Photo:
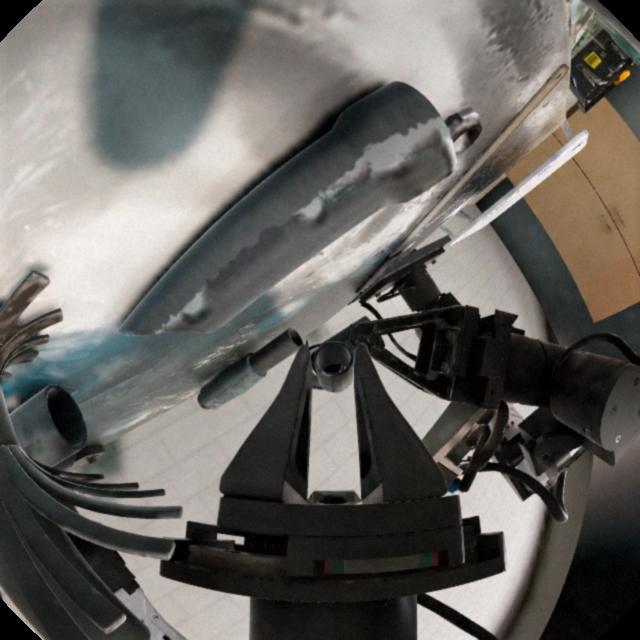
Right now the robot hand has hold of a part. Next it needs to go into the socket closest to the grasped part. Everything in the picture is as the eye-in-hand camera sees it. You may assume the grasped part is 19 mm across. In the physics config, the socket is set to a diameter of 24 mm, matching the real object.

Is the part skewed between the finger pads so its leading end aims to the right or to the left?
right
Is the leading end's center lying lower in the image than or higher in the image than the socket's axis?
lower
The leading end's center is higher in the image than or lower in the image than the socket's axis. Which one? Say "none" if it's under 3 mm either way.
lower
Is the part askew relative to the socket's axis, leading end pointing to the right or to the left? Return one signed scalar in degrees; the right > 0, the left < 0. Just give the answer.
2
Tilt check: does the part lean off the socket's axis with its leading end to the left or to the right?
right
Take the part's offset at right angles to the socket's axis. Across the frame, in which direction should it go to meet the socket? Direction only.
left
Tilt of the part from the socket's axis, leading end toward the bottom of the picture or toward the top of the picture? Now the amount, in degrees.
down, 28 degrees
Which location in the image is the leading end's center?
[335, 377]
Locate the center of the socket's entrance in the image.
[321, 367]
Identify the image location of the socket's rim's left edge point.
[300, 367]
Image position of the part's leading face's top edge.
[336, 361]
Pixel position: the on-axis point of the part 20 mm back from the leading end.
[333, 361]
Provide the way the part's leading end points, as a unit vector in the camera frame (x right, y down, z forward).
[0.09, 0.55, 0.83]
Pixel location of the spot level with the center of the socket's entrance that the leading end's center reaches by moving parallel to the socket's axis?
[335, 375]
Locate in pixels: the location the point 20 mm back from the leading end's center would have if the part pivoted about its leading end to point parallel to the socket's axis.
[335, 381]
